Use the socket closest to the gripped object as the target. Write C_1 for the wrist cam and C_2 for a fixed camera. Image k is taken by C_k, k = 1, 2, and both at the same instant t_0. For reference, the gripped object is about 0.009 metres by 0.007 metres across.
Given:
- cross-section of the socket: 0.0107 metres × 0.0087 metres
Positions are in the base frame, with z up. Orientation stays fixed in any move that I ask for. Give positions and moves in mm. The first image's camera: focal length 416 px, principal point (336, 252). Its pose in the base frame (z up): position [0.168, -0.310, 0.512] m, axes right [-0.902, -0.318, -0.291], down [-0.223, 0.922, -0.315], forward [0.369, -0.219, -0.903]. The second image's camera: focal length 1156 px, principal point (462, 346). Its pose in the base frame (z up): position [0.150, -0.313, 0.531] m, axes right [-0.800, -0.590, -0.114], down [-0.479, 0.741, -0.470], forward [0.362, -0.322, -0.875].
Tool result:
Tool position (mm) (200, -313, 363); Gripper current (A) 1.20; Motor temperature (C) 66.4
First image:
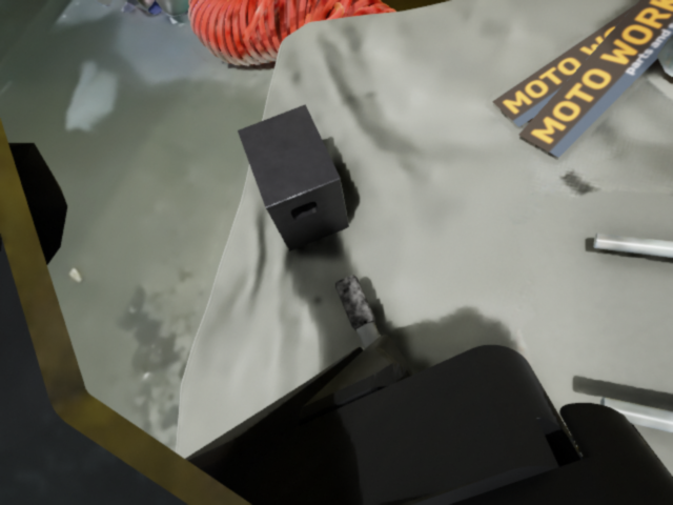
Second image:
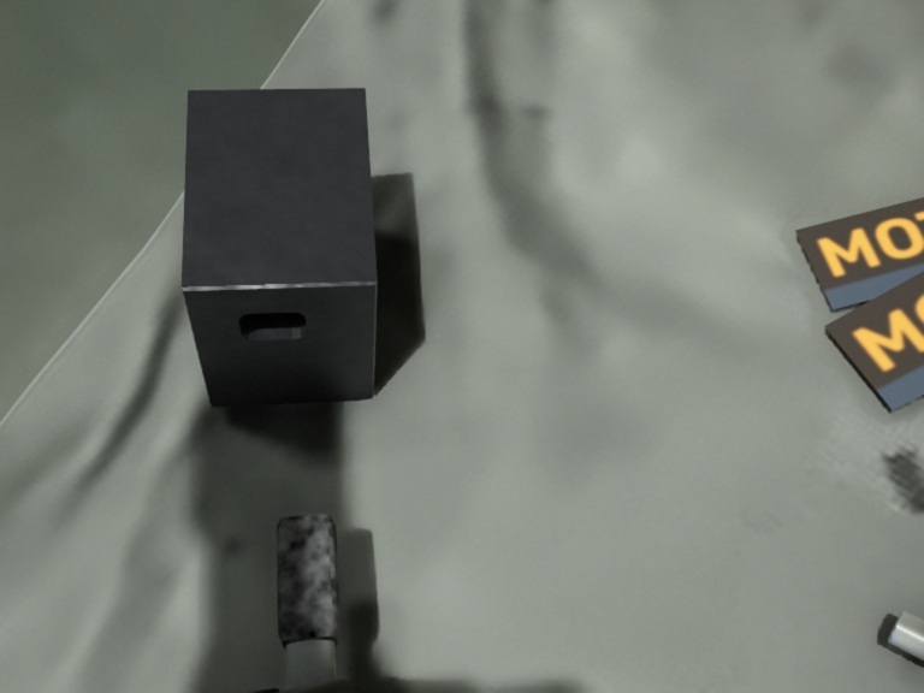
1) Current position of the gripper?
(200, -313, 363)
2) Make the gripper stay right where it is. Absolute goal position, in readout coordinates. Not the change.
(200, -313, 363)
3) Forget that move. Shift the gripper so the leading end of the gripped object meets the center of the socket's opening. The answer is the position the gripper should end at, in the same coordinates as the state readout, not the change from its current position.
(223, -334, 370)
